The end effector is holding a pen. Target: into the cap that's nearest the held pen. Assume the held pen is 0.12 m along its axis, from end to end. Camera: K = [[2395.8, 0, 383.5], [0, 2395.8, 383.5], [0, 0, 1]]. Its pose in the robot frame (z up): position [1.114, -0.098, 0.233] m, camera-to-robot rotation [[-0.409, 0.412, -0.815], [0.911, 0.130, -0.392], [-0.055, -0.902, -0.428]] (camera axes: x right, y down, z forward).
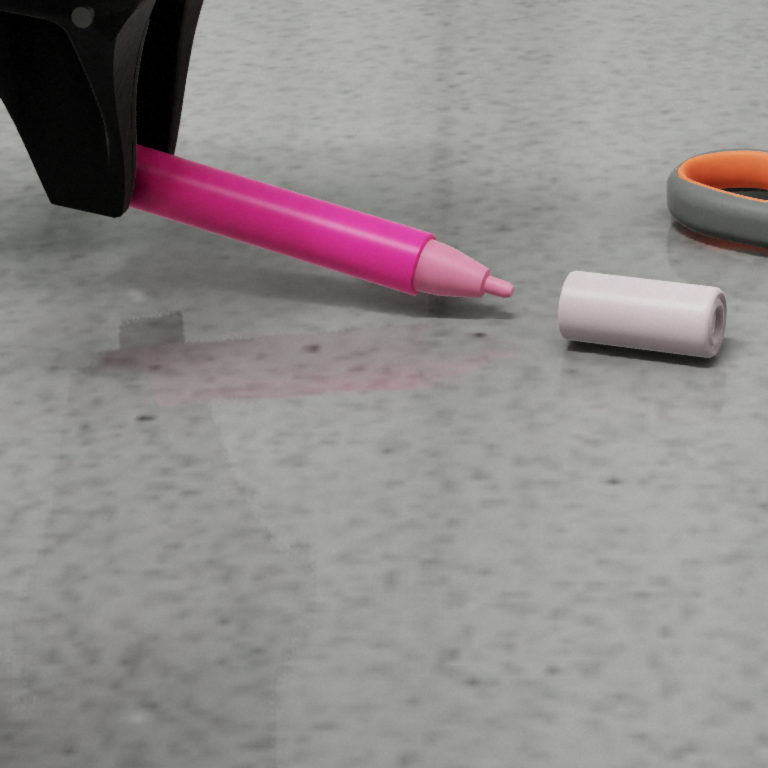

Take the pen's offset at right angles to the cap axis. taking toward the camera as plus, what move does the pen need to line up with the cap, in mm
+6.0 mm
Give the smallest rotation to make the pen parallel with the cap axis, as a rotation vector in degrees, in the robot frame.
[12, 0, -2]
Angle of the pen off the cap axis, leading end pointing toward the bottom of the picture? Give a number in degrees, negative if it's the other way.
+10
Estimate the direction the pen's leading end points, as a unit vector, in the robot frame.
[-0.03, 0.98, -0.20]
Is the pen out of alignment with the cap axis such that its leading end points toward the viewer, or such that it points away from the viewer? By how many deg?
6° away
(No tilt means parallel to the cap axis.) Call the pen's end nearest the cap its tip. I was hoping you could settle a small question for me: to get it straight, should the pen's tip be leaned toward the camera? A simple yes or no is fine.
Yes
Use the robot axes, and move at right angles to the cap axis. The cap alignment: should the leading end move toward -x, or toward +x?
+x
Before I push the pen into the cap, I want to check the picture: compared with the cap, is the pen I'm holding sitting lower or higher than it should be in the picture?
higher
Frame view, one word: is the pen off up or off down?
up
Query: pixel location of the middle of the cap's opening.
(570, 305)
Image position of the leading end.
(512, 291)
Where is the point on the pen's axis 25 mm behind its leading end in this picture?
(415, 262)
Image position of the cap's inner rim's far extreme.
(580, 306)
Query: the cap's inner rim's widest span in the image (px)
62
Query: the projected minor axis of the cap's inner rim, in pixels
20
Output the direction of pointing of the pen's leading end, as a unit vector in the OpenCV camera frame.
[0.91, 0.30, -0.27]
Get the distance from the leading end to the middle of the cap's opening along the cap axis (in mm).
16.9
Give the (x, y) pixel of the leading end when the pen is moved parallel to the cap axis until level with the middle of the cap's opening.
(579, 300)
